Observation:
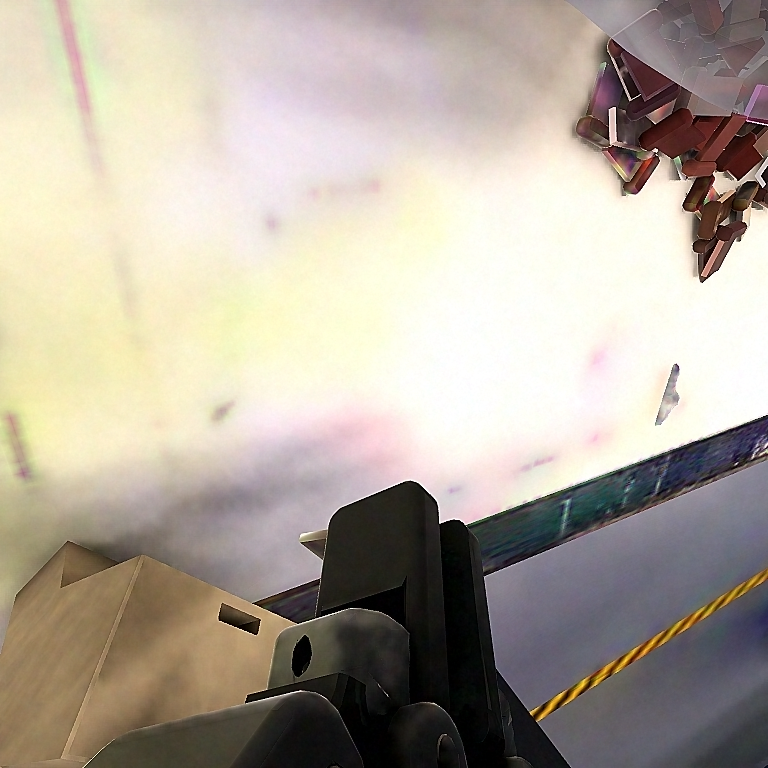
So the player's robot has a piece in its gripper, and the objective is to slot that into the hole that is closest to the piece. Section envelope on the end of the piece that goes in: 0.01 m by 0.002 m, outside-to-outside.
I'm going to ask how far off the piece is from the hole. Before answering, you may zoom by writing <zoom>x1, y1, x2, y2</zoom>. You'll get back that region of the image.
<zoom>170, 470, 360, 660</zoom>
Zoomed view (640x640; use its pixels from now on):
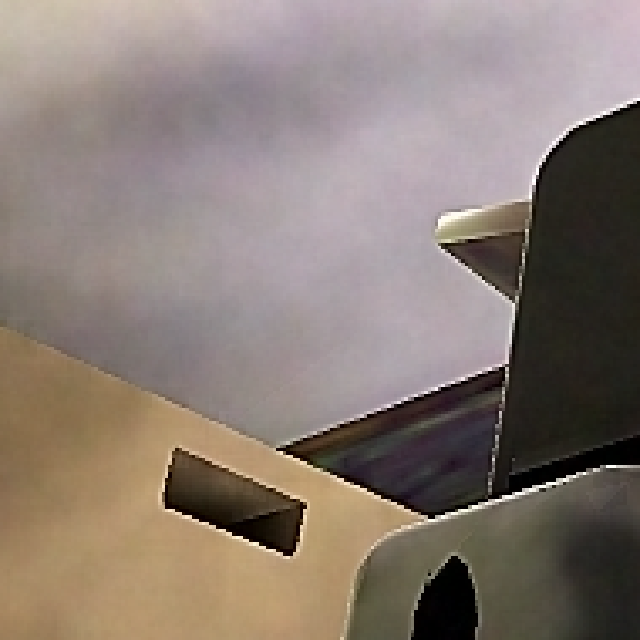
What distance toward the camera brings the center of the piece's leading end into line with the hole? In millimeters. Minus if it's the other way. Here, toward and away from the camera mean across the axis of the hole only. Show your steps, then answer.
Leading end at (483, 265), hole at (236, 503)
Gap along the axis ≈ 16.5 mm
Pushed straight in, it lands at (310, 324)
Its miss has a component of 107.3 px away from the camera
Scale that way ≈ 11.38 px/mm
Offset = 107.3 / 11.38 = 9.4 mm
So: 9.4
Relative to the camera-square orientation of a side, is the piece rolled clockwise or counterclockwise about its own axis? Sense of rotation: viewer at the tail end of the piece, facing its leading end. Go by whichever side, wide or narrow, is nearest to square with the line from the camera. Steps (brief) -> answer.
Across its leading end, its midline runs from (479, 279) to (487, 251)
Square to the camera, that would run from (484, 281) to (482, 250)
So it's rolled about 33° clockwise
So: Clockwise
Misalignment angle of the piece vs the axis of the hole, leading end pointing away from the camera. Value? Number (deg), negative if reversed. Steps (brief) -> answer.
If it were straight, the piece would be seen about 50° from end-on
It's seen about 48° from end-on
Its tail end leans 50 - 48 = 2° toward the camera, so its leading end points away from the camera
So: 2
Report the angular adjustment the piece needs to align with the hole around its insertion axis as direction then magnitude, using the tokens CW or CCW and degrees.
CCW 5
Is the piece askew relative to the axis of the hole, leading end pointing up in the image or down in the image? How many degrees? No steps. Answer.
Up, 8°
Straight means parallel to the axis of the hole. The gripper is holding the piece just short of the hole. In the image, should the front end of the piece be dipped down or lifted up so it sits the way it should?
down
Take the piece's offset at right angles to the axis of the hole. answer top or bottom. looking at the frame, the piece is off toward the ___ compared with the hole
top
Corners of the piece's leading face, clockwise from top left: (441, 215), (532, 286), (524, 314), (431, 243)
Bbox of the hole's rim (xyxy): [160, 446, 305, 558]
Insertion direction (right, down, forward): [-0.81, 0.40, 0.42]
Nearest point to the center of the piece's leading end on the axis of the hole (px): (422, 451)
